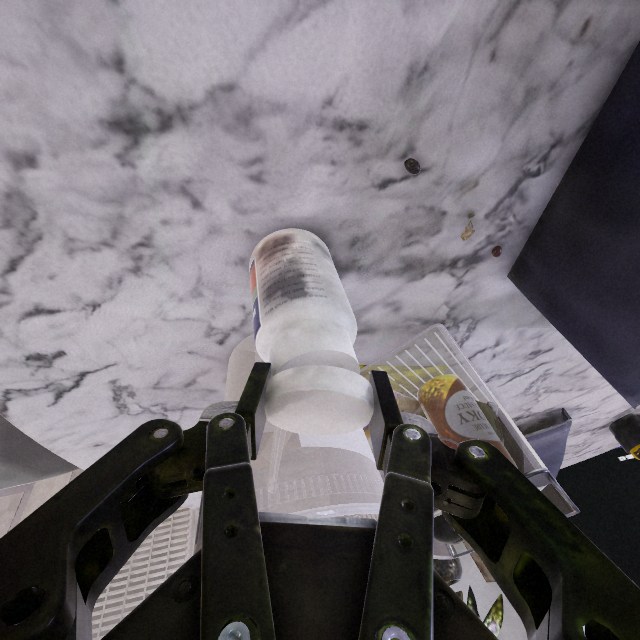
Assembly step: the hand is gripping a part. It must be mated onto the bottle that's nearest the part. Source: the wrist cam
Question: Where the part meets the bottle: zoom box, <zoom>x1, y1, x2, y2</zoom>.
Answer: <zoom>230, 300, 430, 500</zoom>
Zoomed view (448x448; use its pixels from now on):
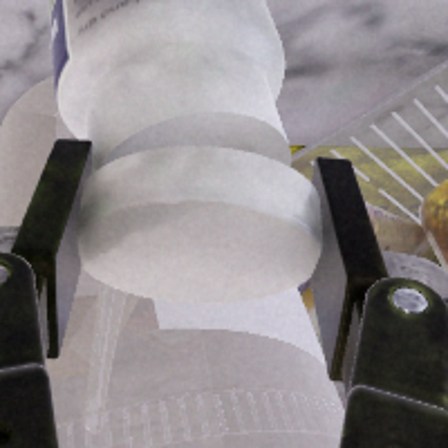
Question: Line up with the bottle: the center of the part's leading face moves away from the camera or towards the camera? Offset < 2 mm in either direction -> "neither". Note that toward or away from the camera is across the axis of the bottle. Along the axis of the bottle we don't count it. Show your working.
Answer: Leading end at (199, 207), bottle at (193, 179)
Gap along the axis ≈ 7.2 mm
Pushed straight on, it lands at (193, 177)
Its miss has a component of 1.6 px towards the camera
Scale that way ≈ 2.86 px/mm
Offset = 1.6 / 2.86 = 0.6 mm
So: neither
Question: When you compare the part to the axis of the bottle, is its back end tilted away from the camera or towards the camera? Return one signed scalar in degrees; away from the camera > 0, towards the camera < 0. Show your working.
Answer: Leading end at (199, 207)
10 mm back along its center line: (197, 256)
If it were straight, that would be at (209, 253)
The difference has a component of 2.2 px away from the camera
At about 2.71 px/mm, that's 2.2 / 2.71 = 0.8 mm
Its back end leans asin(0.8 / 10) = 5° that way, so its leading end points towards the camera
So: 5
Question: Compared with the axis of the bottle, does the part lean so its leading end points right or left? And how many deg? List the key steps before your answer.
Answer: Leading end at (199, 207)
10 mm back along its center line: (197, 256)
If it were straight, that would be at (209, 253)
The difference has a component of 12.2 px left
At about 5.39 px/mm, that's 12.2 / 5.39 = 2.3 mm
Its back end leans asin(2.3 / 10) = 13° that way, so its leading end points right
So: right, 13°
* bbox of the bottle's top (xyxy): [91, 112, 290, 235]
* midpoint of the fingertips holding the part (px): (200, 184)
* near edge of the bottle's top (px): (179, 115)
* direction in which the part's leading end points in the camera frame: [0.03, -0.77, 0.63]
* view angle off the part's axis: 63°
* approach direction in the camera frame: [-0.19, -0.69, 0.70]
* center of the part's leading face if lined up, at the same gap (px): (200, 209)
